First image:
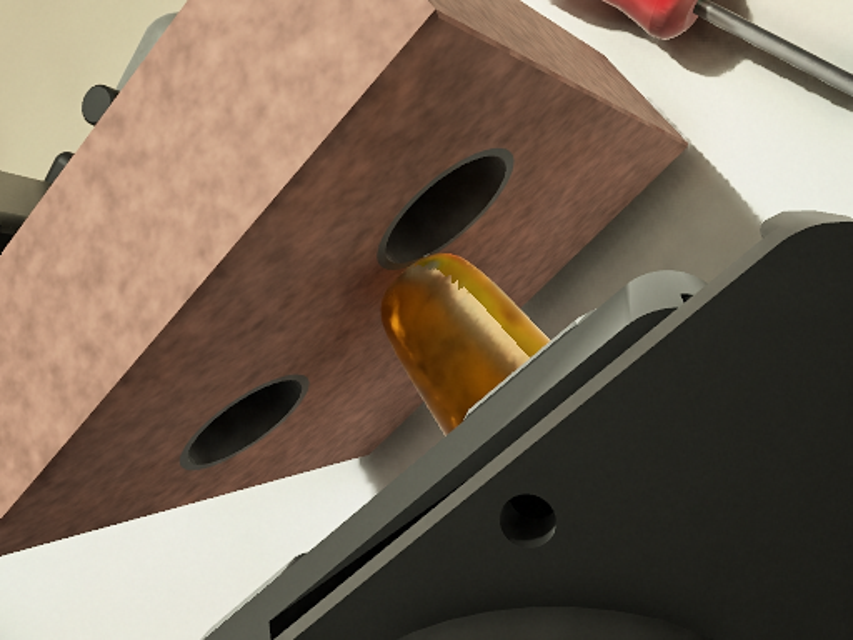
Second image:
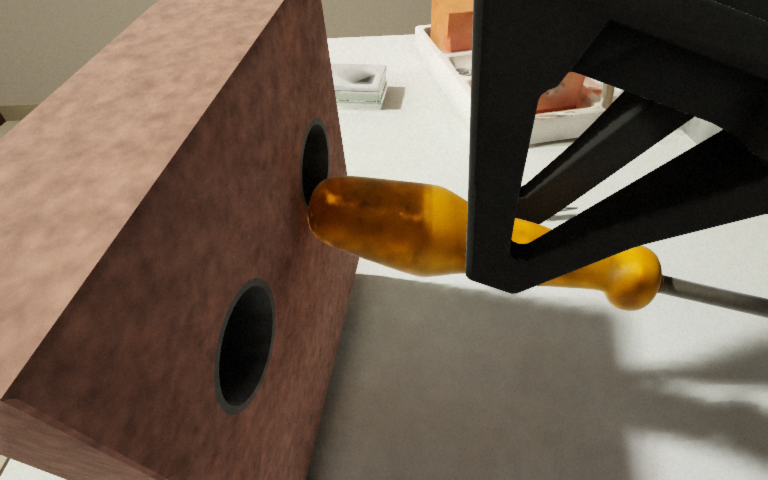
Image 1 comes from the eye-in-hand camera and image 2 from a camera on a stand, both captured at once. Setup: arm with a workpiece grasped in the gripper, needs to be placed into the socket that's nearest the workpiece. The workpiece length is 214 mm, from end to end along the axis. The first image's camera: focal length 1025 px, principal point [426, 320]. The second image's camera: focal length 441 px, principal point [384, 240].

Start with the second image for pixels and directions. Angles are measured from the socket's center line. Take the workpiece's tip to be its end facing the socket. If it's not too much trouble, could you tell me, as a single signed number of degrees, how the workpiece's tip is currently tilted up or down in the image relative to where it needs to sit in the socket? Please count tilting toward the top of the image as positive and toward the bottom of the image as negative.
+8°
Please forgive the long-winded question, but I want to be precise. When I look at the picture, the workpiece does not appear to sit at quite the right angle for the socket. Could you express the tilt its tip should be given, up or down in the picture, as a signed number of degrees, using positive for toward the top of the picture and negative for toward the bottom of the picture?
-8°
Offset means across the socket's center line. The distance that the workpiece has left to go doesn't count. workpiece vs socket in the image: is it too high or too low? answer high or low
low
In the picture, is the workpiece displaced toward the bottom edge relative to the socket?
Yes
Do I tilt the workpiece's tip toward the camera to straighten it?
No.
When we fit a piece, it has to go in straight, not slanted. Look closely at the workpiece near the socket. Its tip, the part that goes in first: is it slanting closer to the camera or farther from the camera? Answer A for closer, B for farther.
A
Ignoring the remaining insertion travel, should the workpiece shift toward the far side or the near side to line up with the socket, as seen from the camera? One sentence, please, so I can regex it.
It should shift toward the far side.
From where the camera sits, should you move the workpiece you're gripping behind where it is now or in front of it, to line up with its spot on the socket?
Behind
